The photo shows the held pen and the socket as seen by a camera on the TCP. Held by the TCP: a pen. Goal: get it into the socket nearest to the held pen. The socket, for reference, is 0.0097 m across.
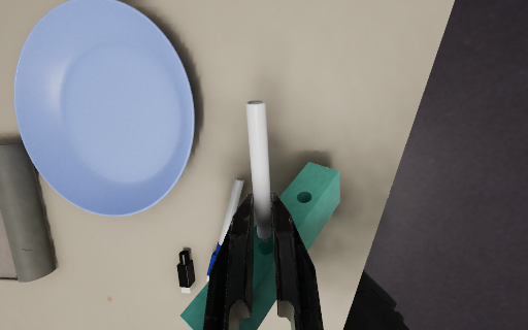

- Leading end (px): (265, 241)
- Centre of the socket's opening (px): (266, 247)
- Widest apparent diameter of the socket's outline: 17 px
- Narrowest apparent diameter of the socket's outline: 15 px
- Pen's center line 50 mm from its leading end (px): (259, 162)
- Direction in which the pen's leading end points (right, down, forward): [0.05, 0.89, 0.45]
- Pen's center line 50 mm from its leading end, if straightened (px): (242, 178)
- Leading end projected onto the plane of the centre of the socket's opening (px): (265, 243)
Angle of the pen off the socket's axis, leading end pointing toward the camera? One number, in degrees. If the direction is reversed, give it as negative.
11
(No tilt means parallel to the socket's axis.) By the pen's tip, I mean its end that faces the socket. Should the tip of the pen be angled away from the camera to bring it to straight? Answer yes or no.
yes
